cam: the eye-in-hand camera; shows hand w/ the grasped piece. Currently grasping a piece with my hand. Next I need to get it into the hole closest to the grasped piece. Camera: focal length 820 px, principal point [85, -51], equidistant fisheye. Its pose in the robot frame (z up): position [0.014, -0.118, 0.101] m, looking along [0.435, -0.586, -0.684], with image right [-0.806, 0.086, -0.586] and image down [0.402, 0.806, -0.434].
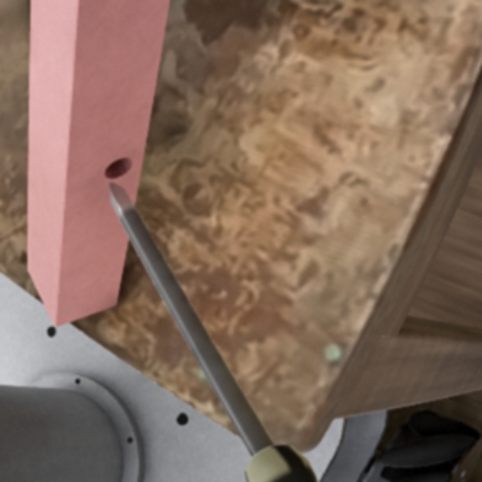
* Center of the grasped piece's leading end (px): [110, 183]
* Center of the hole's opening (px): [118, 168]
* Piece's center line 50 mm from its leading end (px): [184, 315]
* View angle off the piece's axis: 47°
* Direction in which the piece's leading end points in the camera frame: [-0.32, -0.42, 0.85]
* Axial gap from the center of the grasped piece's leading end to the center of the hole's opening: 6.2 mm
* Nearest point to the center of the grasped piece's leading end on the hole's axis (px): [128, 184]
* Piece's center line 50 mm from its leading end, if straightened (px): [198, 330]
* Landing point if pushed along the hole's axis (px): [101, 167]

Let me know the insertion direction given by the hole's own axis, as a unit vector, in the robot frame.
[0.41, -0.91, 0.00]

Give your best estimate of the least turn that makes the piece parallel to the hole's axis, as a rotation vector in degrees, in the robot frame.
[-11, -5, -4]

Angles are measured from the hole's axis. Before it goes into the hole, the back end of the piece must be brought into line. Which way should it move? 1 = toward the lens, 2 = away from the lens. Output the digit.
2

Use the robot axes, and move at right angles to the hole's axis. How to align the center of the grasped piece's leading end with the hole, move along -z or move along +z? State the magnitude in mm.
-z, 6.5 mm

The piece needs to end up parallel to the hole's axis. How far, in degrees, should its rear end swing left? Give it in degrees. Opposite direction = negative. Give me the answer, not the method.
-1

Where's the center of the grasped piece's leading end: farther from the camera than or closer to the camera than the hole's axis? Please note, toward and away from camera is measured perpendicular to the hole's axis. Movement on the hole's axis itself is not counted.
Closer

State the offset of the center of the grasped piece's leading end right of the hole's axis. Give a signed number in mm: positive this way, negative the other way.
-4.1

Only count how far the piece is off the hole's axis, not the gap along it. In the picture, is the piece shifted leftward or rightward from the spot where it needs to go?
It's shifted leftward.
